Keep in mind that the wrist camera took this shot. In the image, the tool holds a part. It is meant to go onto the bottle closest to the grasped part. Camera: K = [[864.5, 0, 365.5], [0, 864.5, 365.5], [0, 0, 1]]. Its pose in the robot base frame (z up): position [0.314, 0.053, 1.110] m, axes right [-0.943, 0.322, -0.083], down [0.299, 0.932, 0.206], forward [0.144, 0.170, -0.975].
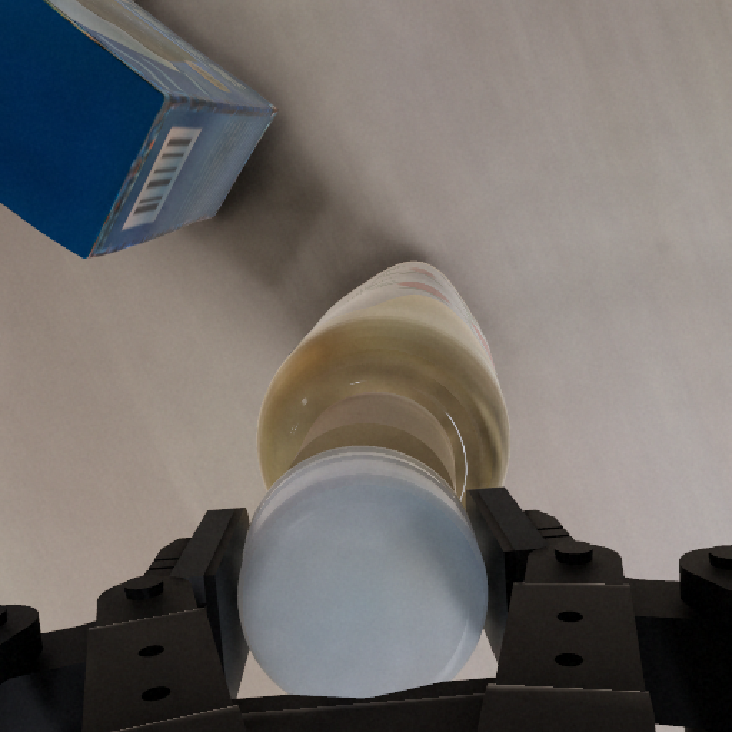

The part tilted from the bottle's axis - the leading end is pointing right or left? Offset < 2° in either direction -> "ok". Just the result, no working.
left
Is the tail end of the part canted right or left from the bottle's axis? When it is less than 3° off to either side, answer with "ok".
right
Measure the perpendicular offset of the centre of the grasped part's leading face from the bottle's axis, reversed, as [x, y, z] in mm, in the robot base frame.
[-0.6, -2.2, 0.0]
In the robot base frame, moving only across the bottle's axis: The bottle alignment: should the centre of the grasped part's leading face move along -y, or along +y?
-y
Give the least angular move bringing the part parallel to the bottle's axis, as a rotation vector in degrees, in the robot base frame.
[-3, 8, 0]
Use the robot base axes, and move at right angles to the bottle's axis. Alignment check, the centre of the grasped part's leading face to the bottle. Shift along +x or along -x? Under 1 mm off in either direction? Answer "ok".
ok
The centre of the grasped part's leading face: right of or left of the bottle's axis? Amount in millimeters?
right, 0.6 mm
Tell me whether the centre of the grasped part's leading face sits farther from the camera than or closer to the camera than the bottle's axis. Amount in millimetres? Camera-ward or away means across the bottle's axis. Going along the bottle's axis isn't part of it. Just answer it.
farther, 2.2 mm
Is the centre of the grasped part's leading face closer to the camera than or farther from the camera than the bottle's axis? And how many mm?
farther, 2.2 mm
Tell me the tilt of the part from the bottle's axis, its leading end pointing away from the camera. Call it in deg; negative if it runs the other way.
6
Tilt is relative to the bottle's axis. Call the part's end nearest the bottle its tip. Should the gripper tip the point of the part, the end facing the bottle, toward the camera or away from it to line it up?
Toward the camera
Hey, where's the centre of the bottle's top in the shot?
[368, 508]
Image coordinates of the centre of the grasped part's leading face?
[360, 558]
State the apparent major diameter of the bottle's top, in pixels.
177 px
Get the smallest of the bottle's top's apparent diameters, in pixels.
166 px
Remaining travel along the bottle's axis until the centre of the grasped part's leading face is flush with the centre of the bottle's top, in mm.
18.5 mm
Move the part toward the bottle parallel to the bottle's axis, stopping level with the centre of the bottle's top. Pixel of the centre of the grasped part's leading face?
[368, 518]
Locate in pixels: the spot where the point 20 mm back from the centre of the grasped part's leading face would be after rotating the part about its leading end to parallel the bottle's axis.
[348, 612]
